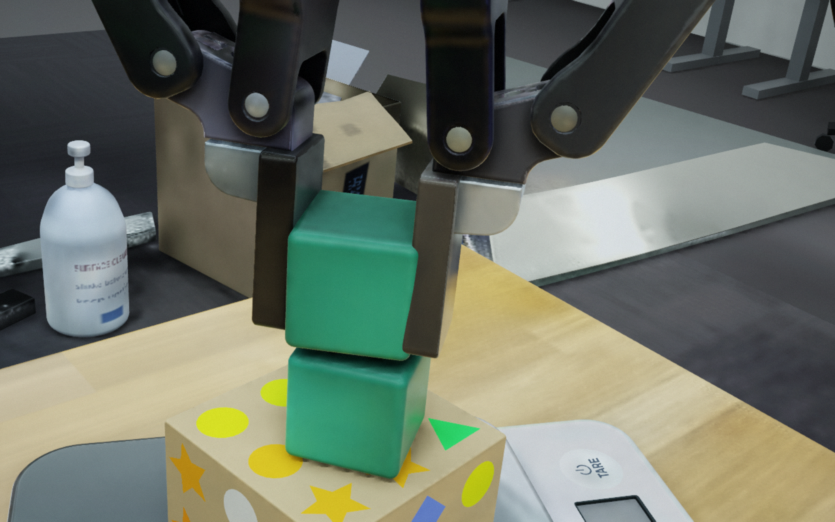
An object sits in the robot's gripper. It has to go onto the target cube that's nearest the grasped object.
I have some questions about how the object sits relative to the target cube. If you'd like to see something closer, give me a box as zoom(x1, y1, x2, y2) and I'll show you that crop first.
zoom(150, 140, 460, 450)
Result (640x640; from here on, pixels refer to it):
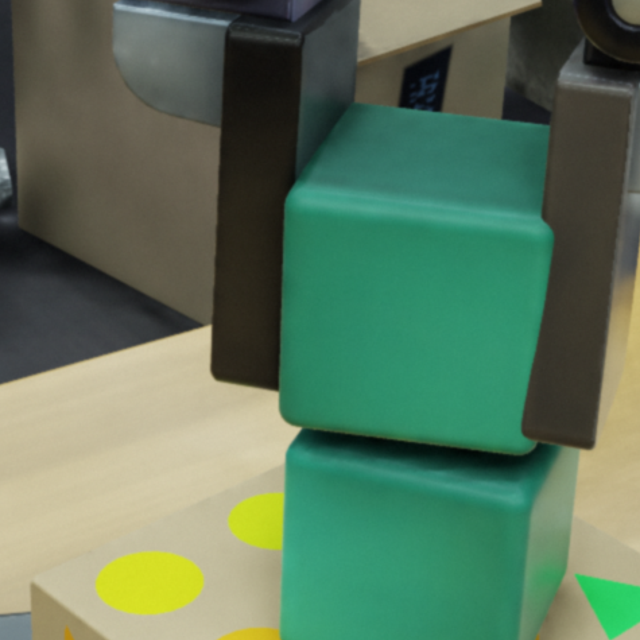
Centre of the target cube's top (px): (441, 410)
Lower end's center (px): (425, 384)
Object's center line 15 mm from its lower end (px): (433, 253)
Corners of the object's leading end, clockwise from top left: (328, 313), (560, 342), (534, 464), (274, 431)
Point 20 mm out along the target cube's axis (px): (454, 237)
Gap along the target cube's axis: 2.9 mm
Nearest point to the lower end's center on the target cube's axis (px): (443, 386)
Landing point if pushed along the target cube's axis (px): (423, 408)
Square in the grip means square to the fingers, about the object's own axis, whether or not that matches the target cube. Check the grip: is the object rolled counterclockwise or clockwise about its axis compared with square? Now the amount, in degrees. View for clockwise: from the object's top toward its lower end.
5.2° counterclockwise
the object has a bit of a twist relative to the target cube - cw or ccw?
ccw
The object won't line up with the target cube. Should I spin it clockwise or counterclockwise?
Spin it 8.8° clockwise.
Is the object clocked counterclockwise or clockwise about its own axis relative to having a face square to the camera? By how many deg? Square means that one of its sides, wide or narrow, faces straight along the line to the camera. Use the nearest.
7.3° clockwise
